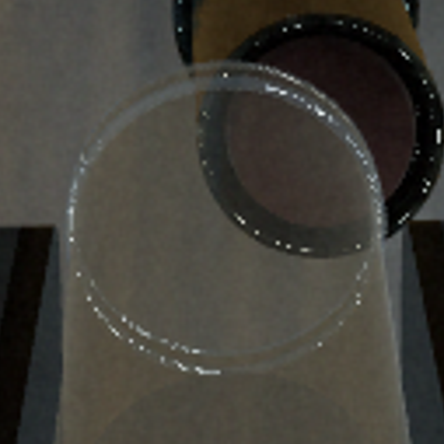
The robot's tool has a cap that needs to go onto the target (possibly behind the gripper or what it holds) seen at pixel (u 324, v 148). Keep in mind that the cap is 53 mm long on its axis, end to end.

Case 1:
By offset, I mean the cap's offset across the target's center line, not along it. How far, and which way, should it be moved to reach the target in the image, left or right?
6.0 mm right
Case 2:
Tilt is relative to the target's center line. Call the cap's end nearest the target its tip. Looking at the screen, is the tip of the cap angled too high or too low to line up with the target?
Too high
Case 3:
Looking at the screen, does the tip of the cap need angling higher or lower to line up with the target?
Lower
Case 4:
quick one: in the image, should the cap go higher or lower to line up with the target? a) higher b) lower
a
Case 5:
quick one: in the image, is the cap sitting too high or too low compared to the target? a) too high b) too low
b
